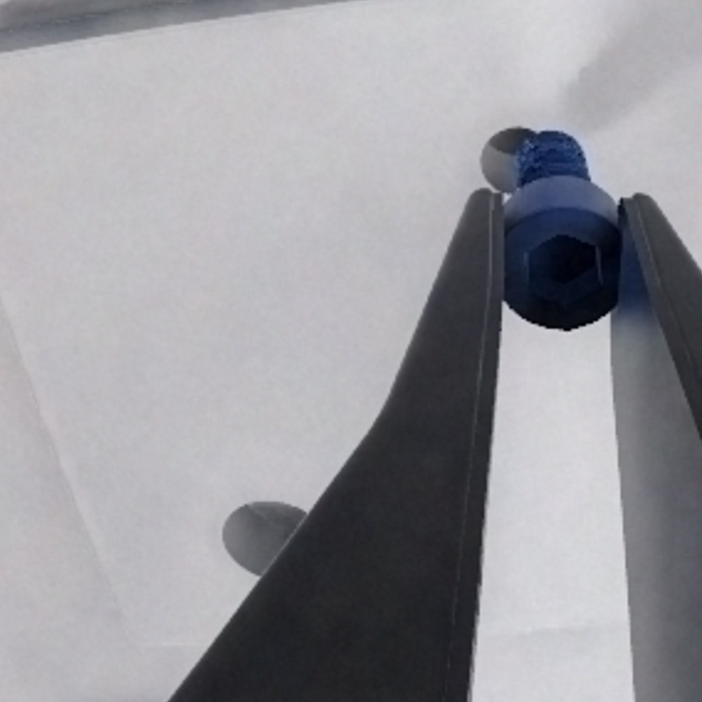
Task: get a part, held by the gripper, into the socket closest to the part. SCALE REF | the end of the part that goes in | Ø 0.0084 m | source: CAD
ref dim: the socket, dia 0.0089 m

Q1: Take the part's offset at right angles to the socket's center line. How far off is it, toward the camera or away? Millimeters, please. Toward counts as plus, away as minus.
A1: +3.2 mm
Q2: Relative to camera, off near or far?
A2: Near
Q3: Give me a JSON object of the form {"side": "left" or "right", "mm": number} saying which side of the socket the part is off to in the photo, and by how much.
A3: {"side": "right", "mm": 3.8}
